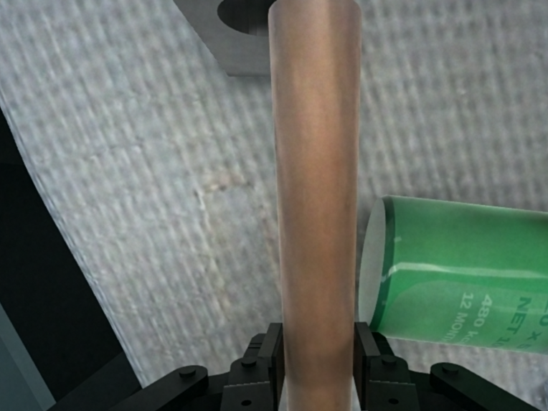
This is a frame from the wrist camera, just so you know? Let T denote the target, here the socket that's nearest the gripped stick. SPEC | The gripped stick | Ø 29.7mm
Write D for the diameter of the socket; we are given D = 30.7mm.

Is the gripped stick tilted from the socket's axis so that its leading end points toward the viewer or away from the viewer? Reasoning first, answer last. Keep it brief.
If it were straight, the gripped stick would be seen about 65° from end-on
It's seen about 72° from end-on
Its tail end leans 72 - 65 = 7° away from the viewer, so its leading end points toward the viewer
Answer: toward

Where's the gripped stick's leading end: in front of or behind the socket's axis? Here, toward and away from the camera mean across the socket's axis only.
in front

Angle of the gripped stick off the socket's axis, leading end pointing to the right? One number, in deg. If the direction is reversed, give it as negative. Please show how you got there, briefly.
Leading end at (315, 9)
50 mm back along its center line: (316, 172)
If it were straight, that would be at (315, 172)
The difference has a component of 3.0 px to the right
At about 2.79 px/mm, that's 3.0 / 2.79 = 1.1 mm
Its tail end leans asin(1.1 / 50) = 1° that way, so its leading end points to the left
Answer: -1

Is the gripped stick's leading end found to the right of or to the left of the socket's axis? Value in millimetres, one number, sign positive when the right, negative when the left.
+17.5
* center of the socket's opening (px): (262, 17)
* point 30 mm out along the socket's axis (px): (265, 109)
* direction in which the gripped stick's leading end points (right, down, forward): [-0.01, -0.95, -0.33]
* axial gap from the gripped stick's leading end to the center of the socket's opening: 3.1 mm
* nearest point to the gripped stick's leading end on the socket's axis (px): (262, 27)
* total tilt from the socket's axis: 7°
